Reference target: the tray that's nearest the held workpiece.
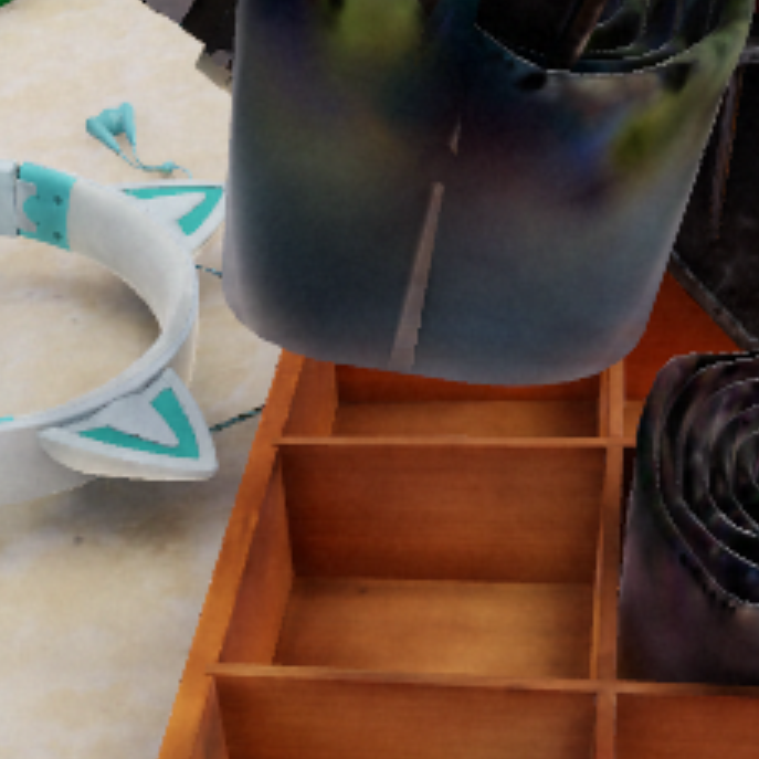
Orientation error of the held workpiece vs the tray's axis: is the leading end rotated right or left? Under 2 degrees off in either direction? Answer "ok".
Left

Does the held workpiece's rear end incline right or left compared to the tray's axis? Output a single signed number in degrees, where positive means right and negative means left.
11

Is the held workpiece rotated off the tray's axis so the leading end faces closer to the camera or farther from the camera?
Farther

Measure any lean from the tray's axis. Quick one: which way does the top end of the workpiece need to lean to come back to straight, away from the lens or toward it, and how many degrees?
Away from the lens, 4°

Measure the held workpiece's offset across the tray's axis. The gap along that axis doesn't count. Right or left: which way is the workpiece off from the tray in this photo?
It's off to the right.

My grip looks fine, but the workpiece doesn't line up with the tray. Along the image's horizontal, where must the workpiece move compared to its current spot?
To the left of it.

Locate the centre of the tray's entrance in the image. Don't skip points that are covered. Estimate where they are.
[420, 550]

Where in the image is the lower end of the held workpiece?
[437, 257]

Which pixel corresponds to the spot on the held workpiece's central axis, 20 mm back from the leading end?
[456, 160]

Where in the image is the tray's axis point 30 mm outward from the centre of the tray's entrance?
[417, 444]

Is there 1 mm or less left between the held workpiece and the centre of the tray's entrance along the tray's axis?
No

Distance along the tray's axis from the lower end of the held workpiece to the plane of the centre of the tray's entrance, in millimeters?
74.5 mm

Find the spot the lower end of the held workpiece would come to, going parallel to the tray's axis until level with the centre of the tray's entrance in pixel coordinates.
[442, 553]

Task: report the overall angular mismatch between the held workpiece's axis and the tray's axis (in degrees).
11
